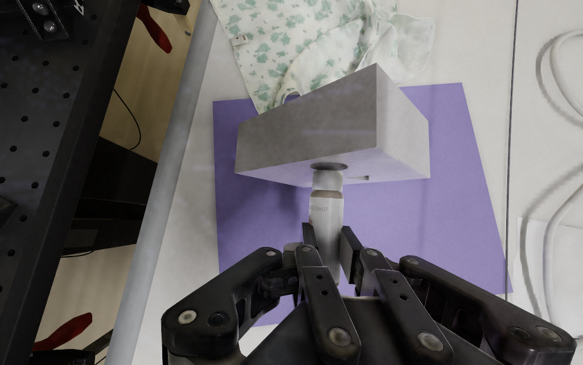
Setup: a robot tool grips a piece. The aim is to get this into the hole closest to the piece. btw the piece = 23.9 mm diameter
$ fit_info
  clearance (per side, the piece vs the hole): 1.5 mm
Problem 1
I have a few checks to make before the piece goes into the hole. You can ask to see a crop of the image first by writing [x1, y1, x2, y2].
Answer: [280, 110, 470, 300]
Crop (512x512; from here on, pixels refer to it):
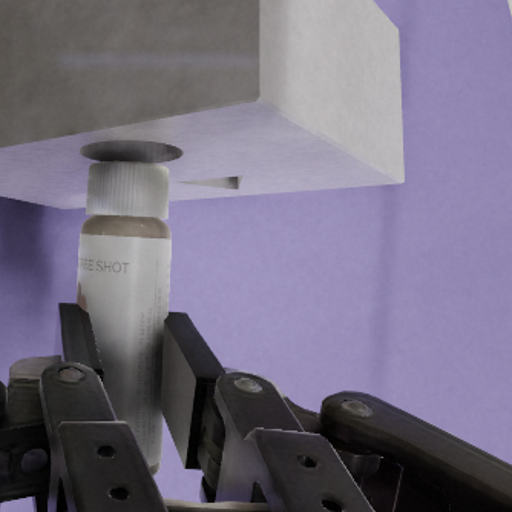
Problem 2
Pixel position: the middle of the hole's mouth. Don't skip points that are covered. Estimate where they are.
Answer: (130, 153)
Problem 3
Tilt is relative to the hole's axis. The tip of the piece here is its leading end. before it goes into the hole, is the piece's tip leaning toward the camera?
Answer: yes
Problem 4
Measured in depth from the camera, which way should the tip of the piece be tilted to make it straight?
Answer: Away from the camera
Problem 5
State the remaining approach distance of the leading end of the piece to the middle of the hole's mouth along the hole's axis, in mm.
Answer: 3 mm
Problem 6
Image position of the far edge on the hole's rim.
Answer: (130, 164)
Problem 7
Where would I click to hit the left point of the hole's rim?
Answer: (78, 152)
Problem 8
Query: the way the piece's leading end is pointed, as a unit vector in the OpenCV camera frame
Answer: [0.06, -1.00, 0.05]
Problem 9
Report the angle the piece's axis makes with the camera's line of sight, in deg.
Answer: 84
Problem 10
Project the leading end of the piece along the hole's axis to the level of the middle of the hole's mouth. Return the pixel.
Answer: (129, 155)
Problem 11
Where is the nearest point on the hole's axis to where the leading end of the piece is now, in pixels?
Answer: (130, 163)
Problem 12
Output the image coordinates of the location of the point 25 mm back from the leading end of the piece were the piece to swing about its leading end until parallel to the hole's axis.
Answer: (125, 260)
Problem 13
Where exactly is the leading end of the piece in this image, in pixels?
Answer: (128, 165)
